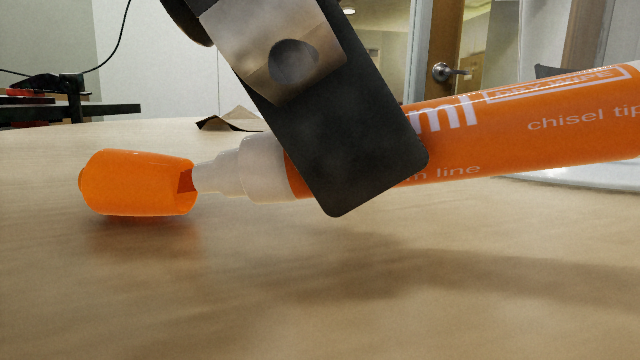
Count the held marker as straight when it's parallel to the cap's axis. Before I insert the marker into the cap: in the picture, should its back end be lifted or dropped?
Dropped
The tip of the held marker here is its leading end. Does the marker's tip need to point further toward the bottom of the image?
No
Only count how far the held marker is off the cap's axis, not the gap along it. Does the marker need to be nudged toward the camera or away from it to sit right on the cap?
Away from it
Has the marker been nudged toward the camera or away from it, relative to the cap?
Toward it
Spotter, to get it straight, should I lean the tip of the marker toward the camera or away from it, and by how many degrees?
Toward the camera, 3°
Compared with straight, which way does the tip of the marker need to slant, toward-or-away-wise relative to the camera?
Toward the camera
